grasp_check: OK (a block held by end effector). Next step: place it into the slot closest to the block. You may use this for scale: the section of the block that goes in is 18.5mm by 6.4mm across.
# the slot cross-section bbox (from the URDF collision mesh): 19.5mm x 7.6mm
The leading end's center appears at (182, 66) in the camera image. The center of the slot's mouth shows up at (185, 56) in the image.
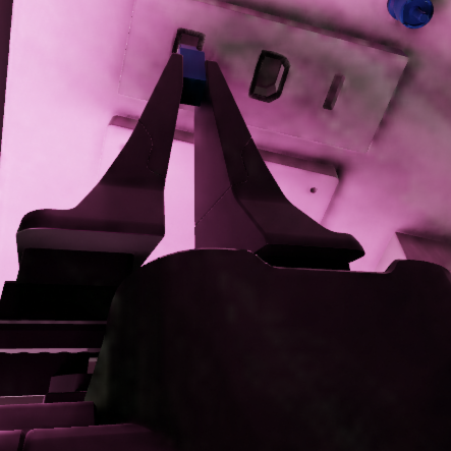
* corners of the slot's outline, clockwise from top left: (181, 32), (199, 37), (188, 78), (171, 74)
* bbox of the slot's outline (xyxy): [171, 32, 199, 78]
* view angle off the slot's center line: 23 deg
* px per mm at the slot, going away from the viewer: 2.2
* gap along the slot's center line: 11.1 mm
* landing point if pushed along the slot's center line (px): (185, 56)
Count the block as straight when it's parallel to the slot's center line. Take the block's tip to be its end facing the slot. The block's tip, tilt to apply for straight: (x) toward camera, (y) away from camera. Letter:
x
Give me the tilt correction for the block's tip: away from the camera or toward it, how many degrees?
Toward the camera, 7°
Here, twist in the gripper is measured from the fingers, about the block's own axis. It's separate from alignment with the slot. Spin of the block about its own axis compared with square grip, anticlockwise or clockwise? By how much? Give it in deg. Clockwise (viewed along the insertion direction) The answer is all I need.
0 deg
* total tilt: 13 deg
